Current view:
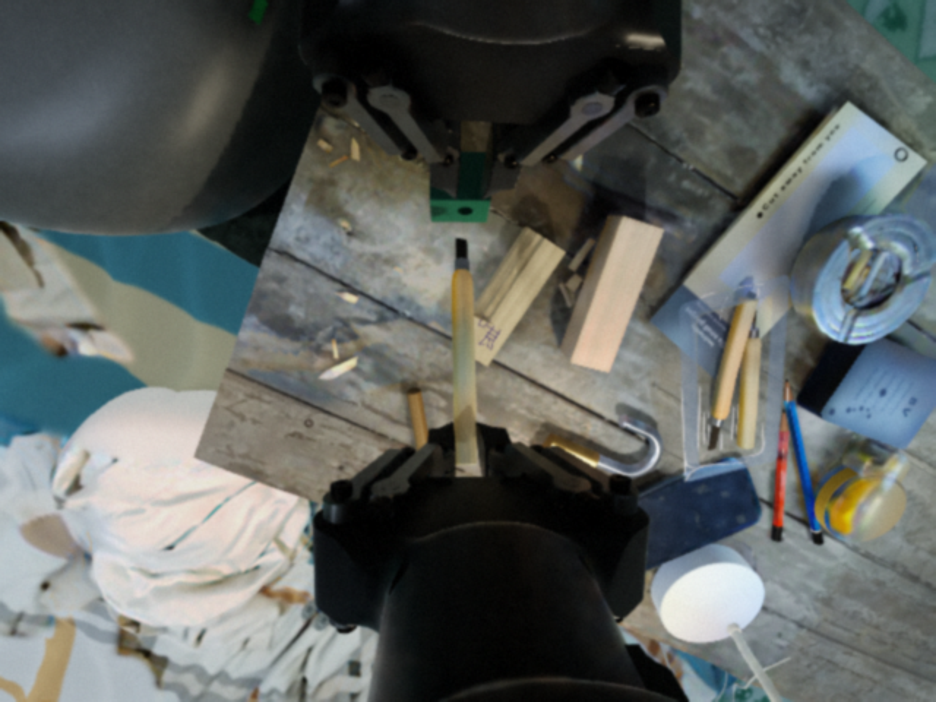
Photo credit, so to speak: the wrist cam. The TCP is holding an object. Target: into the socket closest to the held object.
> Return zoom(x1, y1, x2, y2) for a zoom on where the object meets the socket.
zoom(390, 150, 540, 300)
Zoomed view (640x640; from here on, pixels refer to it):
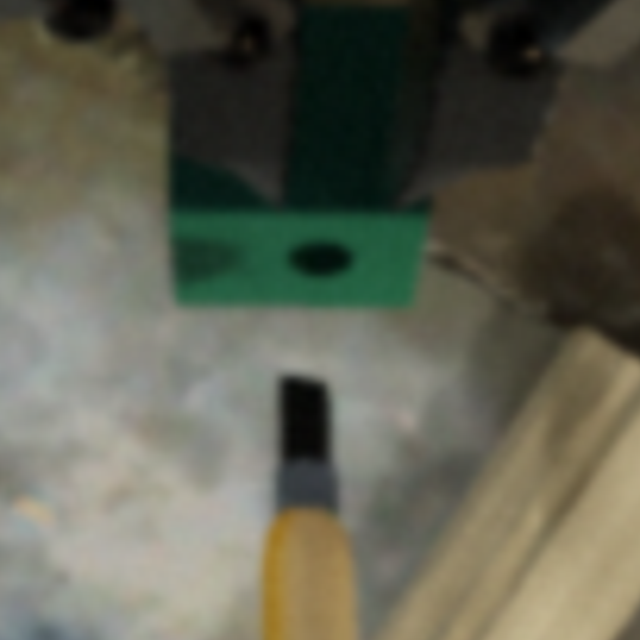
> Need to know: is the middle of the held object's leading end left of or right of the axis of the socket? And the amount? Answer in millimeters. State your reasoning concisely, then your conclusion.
Leading end at (303, 376), socket at (320, 259)
Gap along the axis ≈ 18.4 mm
Pushed straight in, it lands at (301, 250)
Its miss has a component of 18.6 px left
Scale that way ≈ 7.29 px/mm
Offset = 18.6 / 7.29 = 2.6 mm
So: Left, 2.6 mm
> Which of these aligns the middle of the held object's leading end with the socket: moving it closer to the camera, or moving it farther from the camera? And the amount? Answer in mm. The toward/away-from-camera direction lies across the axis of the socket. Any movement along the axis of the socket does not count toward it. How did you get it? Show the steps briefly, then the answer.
Leading end at (303, 376), socket at (320, 259)
Gap along the axis ≈ 18.4 mm
Pushed straight in, it lands at (301, 250)
Its miss has a component of 8.9 px closer to the camera
Scale that way ≈ 3.71 px/mm
Offset = 8.9 / 3.71 = 2.4 mm
So: Farther, 2.4 mm
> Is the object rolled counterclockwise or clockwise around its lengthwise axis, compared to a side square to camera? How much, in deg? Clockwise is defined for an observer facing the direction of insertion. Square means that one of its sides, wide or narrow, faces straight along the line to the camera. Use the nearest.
Can't tell exactly from this view: somewhere between 40° clockwise and 6° counterclockwise. I'd look again from closer, or from another side.
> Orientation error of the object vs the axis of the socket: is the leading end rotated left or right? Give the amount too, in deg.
0°
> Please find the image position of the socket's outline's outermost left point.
(286, 259)
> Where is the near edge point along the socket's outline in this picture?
(320, 241)
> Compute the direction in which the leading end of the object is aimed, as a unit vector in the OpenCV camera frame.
[-0.02, -0.98, 0.19]
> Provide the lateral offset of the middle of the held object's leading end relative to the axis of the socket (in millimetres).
3.5 mm
